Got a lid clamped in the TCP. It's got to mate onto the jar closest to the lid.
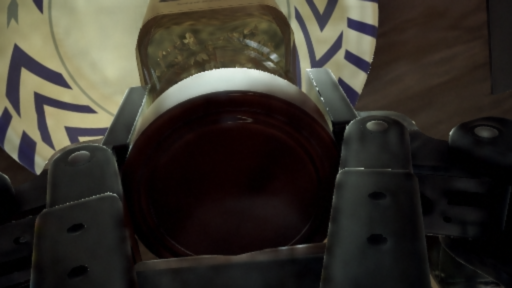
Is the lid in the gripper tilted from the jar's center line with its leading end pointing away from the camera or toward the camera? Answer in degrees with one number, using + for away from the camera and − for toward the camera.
1
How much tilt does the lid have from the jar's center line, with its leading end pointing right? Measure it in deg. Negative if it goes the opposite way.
3
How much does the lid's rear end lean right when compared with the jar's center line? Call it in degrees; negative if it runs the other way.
-3
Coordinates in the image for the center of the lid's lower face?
(234, 164)
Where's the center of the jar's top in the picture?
(227, 135)
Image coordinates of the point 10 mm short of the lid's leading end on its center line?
(235, 190)
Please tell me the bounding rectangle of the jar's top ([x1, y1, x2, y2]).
[148, 61, 304, 200]
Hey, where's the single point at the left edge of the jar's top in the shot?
(149, 148)
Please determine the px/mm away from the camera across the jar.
3.7
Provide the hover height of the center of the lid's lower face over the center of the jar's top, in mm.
14 mm
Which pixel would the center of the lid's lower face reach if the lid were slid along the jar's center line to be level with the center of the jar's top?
(229, 133)
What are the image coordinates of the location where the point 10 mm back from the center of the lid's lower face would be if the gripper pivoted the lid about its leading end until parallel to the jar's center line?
(238, 191)
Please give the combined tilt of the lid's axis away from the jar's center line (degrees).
3°
